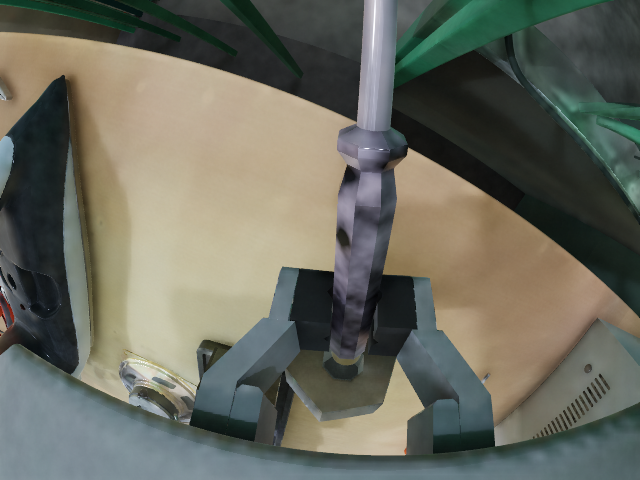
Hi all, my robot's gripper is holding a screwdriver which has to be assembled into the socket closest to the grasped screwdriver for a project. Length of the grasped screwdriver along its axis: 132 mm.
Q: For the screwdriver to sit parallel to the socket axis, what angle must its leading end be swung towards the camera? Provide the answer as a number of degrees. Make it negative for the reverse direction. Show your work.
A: If it were straight, the screwdriver would be seen about 24° from end-on
It's seen about 29° from end-on
Its rear end leans 29 - 24 = 5° away from the camera, so its leading end points towards the camera
Answer: -5
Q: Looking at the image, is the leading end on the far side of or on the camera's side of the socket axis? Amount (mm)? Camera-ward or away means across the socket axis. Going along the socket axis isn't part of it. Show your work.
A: Leading end at [346, 353], socket at [343, 361]
Gap along the axis ≈ 8.7 mm
Pushed straight in, it lands at [343, 362]
Its miss has a component of 1.7 px towards the camera
Scale that way ≈ 2.47 px/mm
Offset = 1.7 / 2.47 = 0.7 mm
Answer: camera's side, 0.7 mm
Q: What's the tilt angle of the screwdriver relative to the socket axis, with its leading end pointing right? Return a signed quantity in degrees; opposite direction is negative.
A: 4
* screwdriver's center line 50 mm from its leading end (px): [362, 239]
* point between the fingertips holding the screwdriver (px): [354, 281]
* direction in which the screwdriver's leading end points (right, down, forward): [0.00, 0.78, 0.63]
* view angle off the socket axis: 23°
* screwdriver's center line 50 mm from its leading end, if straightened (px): [375, 255]
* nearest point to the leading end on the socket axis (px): [346, 351]
